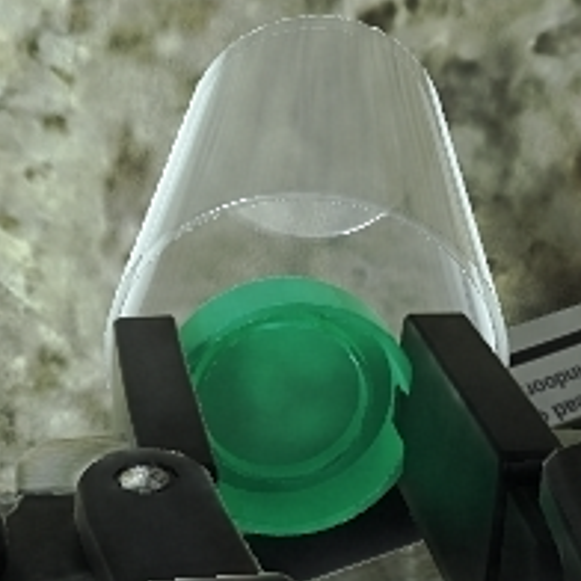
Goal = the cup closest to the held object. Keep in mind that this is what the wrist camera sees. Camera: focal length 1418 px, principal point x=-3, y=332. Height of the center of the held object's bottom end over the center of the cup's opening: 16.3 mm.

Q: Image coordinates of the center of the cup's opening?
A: x=299, y=368

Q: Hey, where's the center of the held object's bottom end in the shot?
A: x=277, y=389

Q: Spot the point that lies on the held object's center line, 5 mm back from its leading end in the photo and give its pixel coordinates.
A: x=284, y=407

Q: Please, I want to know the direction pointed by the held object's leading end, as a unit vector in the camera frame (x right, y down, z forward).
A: [0.01, -0.38, 0.92]

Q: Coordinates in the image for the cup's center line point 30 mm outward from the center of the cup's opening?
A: x=292, y=510

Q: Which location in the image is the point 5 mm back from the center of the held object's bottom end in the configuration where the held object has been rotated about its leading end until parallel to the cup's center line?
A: x=275, y=413

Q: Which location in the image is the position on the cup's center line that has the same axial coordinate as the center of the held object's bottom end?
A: x=295, y=440

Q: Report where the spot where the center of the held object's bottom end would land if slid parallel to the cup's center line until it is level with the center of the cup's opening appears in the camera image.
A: x=282, y=319

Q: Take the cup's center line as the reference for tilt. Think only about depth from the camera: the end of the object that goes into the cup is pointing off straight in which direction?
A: Away from the camera

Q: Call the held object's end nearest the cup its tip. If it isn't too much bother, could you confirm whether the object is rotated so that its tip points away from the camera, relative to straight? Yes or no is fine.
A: Yes

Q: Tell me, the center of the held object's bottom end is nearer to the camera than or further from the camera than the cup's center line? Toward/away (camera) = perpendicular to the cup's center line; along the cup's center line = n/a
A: Nearer

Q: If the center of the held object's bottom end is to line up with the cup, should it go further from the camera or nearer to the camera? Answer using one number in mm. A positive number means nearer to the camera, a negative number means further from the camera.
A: -7.5

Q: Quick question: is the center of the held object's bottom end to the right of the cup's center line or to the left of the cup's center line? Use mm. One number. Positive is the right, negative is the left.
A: -2.6

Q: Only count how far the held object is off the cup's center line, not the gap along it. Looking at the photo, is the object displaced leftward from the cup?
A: Yes

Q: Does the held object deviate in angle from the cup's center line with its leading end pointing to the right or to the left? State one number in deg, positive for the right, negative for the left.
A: -11

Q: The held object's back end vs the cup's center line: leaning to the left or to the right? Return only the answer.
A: Right

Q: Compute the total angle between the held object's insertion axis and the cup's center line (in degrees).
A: 15
